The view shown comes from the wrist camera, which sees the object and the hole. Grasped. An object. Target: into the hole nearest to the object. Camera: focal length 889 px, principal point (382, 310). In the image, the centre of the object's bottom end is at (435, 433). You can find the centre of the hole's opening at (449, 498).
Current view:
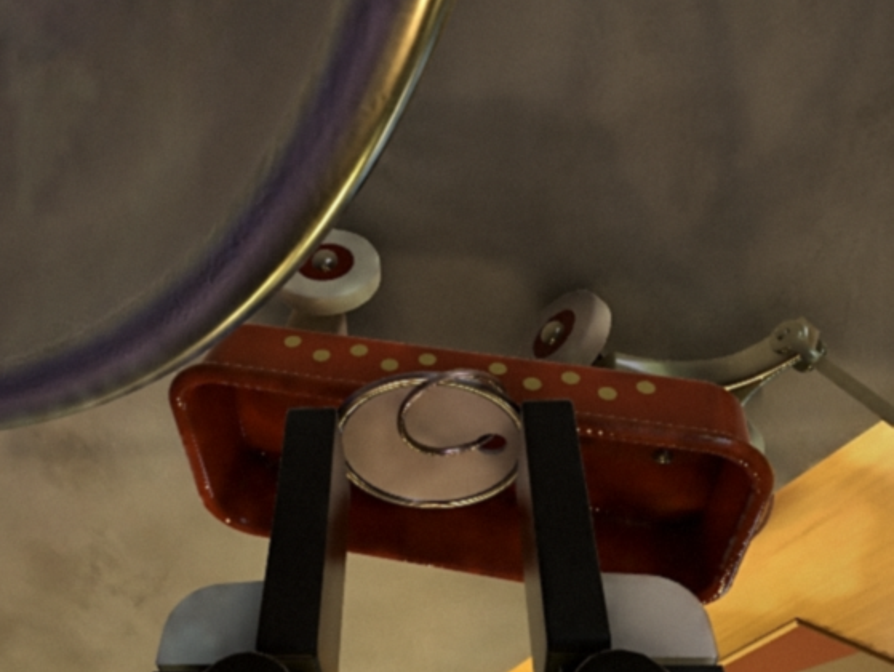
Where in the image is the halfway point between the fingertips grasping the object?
(430, 444)
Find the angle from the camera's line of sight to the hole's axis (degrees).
56°
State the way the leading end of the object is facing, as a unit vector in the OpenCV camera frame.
[0.03, -0.68, 0.73]
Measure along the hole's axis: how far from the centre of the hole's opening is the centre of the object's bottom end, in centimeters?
0.77 cm
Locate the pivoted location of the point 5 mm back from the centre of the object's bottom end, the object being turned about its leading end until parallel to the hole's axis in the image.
(429, 460)
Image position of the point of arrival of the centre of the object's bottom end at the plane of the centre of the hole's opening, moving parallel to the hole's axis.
(444, 395)
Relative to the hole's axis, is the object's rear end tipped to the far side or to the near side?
near side
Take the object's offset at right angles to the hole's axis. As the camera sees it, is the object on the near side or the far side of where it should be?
the near side
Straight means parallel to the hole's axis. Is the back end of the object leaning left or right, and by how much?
Right, 11°
